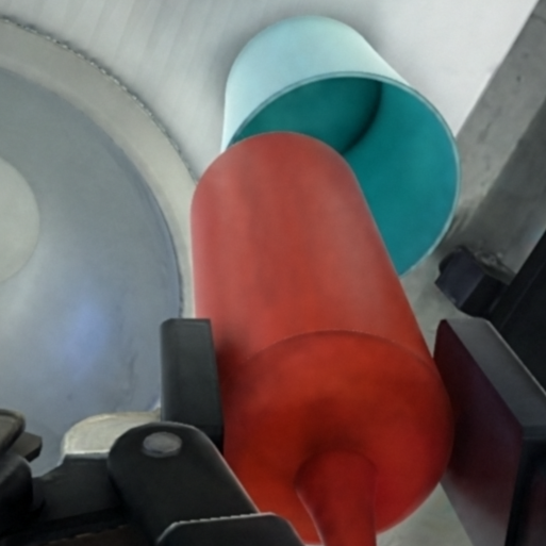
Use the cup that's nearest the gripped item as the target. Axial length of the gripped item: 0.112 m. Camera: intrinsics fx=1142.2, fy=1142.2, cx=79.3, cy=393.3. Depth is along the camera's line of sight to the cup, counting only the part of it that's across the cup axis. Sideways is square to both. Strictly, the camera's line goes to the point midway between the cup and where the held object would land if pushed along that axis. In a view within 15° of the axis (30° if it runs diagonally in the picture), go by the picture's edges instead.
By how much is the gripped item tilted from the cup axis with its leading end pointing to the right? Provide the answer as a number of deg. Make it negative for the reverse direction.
0
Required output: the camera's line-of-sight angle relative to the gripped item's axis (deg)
23
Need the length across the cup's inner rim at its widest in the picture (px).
241
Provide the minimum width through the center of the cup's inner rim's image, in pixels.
213
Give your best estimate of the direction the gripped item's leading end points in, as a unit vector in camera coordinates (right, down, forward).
[0.06, -0.52, 0.85]
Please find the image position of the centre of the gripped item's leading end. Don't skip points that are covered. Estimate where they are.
(274,211)
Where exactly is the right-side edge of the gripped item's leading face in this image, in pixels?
(357,185)
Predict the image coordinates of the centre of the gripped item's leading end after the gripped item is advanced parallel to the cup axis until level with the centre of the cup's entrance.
(273,208)
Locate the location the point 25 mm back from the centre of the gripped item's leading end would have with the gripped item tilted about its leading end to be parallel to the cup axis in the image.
(285,263)
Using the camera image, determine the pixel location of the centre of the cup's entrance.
(337,192)
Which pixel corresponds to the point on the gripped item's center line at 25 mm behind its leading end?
(286,263)
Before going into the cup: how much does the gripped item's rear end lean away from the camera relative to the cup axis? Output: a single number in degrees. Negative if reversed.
0
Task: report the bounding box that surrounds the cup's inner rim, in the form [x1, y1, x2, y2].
[220, 77, 455, 297]
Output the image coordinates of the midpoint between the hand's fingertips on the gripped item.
(314,375)
